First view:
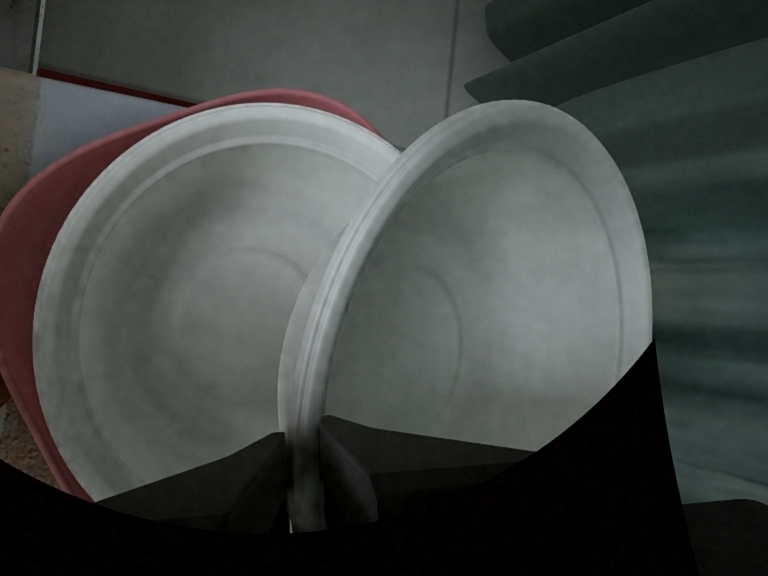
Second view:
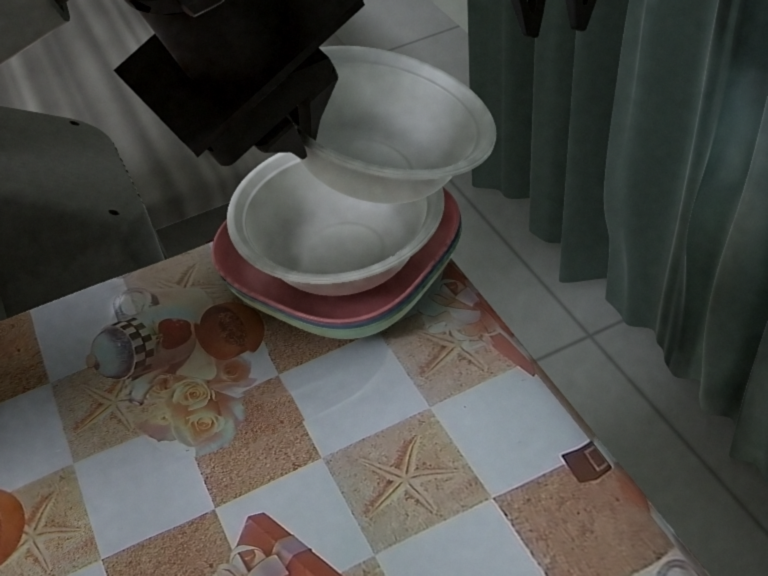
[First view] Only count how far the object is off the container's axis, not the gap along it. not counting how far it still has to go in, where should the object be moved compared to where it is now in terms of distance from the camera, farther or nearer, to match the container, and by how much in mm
nearer, 24.1 mm
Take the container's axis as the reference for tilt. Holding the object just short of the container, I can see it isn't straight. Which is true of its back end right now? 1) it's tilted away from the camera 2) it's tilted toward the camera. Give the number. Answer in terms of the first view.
1
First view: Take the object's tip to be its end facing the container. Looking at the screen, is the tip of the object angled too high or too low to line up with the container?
Too high
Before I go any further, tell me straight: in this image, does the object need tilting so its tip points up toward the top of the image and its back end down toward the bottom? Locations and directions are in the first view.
No
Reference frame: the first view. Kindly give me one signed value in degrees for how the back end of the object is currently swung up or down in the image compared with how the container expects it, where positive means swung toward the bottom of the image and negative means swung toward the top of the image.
+2°
